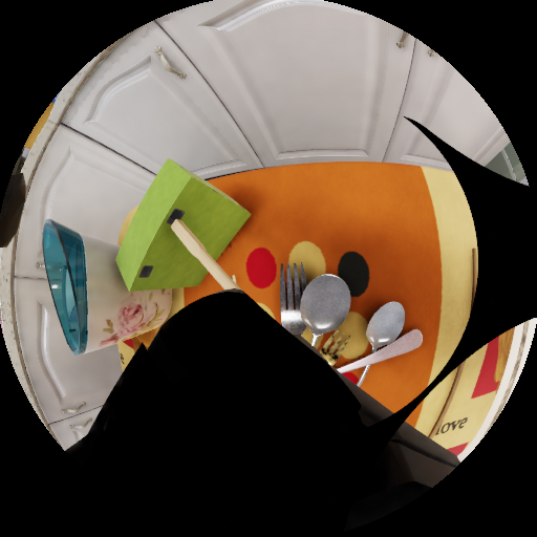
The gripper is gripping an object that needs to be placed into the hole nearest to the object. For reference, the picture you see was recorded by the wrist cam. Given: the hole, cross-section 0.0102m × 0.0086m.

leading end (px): [175, 223]
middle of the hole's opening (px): [175, 217]
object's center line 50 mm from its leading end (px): [223, 279]
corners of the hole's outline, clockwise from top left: [174, 209], [184, 212], [176, 224], [166, 222]
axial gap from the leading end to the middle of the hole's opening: 6 mm
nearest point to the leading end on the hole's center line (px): [179, 222]
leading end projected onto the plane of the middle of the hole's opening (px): [171, 218]

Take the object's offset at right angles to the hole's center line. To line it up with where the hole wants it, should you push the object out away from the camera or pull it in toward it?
Push out

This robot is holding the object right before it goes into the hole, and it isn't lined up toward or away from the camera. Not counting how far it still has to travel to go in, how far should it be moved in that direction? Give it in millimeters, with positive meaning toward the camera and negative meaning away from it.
-2 mm

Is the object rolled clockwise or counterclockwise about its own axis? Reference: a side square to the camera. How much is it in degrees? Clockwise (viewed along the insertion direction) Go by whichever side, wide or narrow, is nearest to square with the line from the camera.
Unclear from this view: somewhere between 6° counterclockwise and 39° counterclockwise. A closer look or another angle would help.

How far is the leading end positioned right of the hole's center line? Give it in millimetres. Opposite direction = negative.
-2

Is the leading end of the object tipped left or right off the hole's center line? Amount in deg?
0°

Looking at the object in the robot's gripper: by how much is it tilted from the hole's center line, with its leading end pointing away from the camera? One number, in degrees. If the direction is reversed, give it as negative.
0

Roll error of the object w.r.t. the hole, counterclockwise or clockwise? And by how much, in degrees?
Can't tell exactly from this view: probably between 18° clockwise and 15° counterclockwise. A closer look or another angle would help.

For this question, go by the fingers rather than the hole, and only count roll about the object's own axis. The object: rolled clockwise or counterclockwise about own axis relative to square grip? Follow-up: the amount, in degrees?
Can't tell exactly from this view: probably between 14° clockwise and 18° counterclockwise. I'd look again from closer, or from another side.
